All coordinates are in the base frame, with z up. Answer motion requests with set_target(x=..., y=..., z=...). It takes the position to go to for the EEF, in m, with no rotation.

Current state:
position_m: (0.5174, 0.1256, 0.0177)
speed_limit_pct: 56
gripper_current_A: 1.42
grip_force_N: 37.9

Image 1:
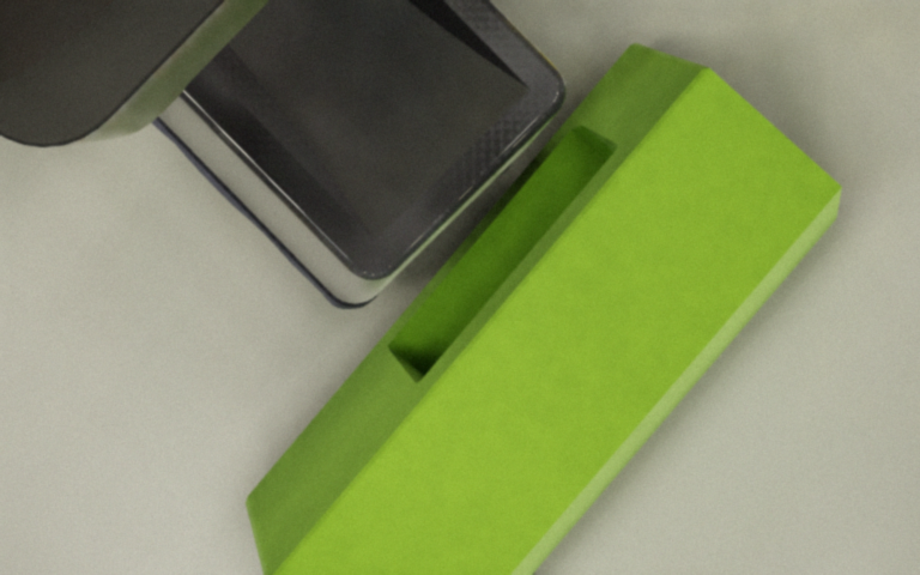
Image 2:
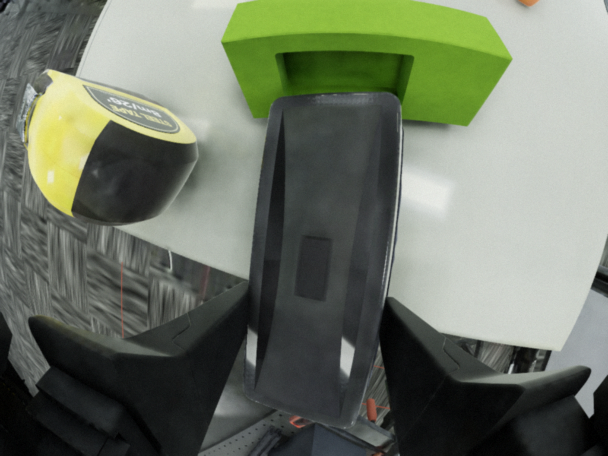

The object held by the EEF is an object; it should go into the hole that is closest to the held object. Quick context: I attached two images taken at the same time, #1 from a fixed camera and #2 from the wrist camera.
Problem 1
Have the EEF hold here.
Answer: set_target(x=0.5174, y=0.1256, z=0.0177)
